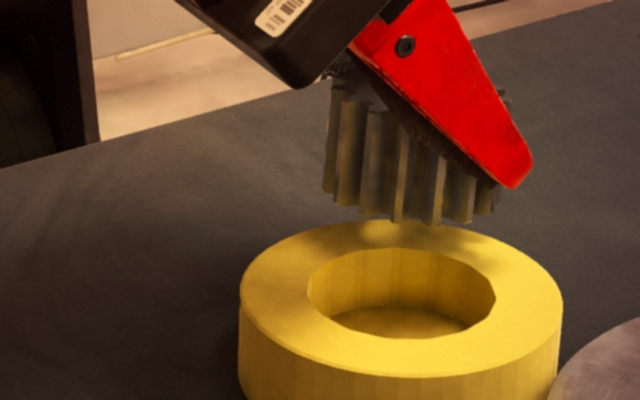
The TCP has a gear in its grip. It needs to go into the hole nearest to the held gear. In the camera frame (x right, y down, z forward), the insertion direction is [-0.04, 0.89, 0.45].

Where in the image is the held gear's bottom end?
(410, 193)

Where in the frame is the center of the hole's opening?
(401, 292)

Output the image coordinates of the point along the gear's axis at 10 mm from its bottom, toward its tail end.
(414, 153)

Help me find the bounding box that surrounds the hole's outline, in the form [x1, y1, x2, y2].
[308, 248, 496, 338]

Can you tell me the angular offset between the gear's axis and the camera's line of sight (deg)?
69°

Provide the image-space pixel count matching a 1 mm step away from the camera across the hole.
2.1

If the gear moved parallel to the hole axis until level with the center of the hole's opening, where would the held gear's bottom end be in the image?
(407, 234)

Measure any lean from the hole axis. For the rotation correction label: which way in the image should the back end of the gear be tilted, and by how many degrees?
Left, 2°

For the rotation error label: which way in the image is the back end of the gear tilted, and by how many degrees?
Right, 2°

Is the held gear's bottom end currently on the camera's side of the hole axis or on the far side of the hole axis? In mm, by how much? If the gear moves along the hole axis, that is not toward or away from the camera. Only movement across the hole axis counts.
far side, 28.9 mm

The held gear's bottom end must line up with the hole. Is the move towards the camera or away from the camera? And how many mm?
towards, 28.9 mm

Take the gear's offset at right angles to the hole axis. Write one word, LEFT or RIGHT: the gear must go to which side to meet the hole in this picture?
LEFT

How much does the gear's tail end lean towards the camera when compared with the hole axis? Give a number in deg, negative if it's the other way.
-5

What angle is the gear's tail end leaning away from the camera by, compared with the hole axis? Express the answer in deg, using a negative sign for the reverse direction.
+5
